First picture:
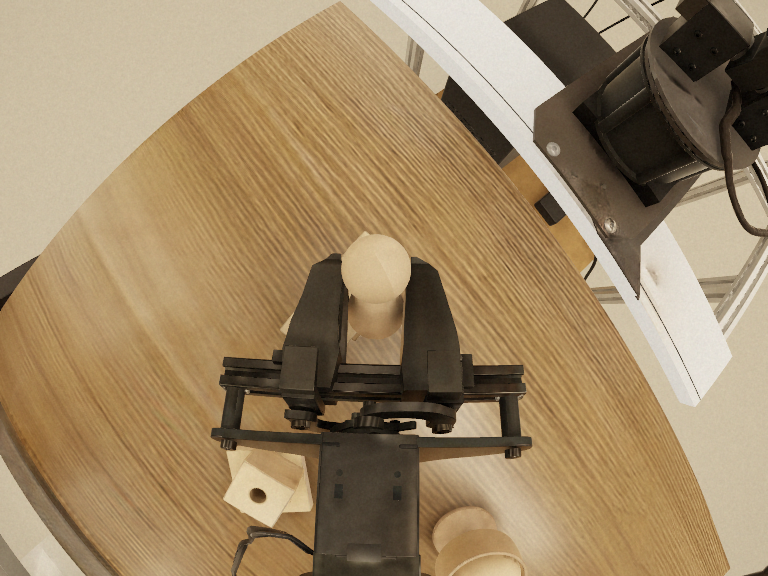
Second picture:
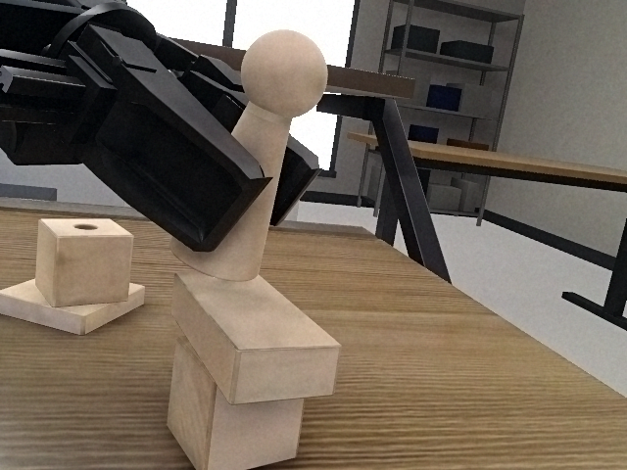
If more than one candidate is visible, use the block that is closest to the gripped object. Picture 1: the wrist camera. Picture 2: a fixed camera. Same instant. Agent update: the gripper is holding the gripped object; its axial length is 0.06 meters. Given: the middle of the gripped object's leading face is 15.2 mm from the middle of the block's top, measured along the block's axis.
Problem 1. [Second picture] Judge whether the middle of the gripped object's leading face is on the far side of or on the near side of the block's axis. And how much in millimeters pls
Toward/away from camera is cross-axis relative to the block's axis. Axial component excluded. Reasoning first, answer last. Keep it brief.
Leading end at [214, 258], block at [248, 303]
Gap along the axis ≈ 15.2 mm
Pushed straight on, it lands at [208, 313]
Its miss has a component of 13.3 px to the near side
Scale that way ≈ 1.26 px/mm
Offset = 13.3 / 1.26 = 10.6 mm
Answer: Near side, 10.6 mm
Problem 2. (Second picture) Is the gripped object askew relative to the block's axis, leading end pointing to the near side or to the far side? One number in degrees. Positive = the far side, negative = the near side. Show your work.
If it were straight, the gripped object would be seen about 74° from end-on
It's seen about 68° from end-on
Its back end leans 74 - 68 = 6° to the near side, so its leading end points to the far side
Answer: 6
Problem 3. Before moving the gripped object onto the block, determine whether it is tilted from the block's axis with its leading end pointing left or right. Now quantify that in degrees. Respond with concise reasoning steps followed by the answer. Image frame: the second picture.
Leading end at [214, 258]
50 mm back along its center line: [284, 75]
If it were straight, that would be at [236, 61]
The difference has a component of 49.2 px right
At about 4.2 px/mm, that's 49.2 / 4.2 = 11.7 mm
Its back end leans asin(11.7 / 50) = 14° that way, so its leading end points left
Answer: Left, 14°
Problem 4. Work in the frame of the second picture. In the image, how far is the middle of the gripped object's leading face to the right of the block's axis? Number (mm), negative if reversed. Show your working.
Leading end at [214, 258], block at [248, 303]
Gap along the axis ≈ 15.2 mm
Pushed straight on, it lands at [208, 313]
Its miss has a component of 39.2 px left
Scale that way ≈ 3.65 px/mm
Offset = 39.2 / 3.65 = 10.7 mm
Answer: -10.7
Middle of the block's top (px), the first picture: [344, 299]
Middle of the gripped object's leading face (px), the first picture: [376, 310]
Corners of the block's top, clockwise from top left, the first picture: [364, 229], [411, 269], [324, 370], [278, 329]
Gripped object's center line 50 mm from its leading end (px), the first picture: [376, 269]
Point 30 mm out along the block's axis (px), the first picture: [338, 299]
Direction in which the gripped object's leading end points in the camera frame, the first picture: [-0.02, 0.30, 0.95]
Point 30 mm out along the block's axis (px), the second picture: [261, 201]
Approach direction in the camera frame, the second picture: [-0.14, 0.97, 0.21]
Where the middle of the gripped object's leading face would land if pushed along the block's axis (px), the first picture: [375, 310]
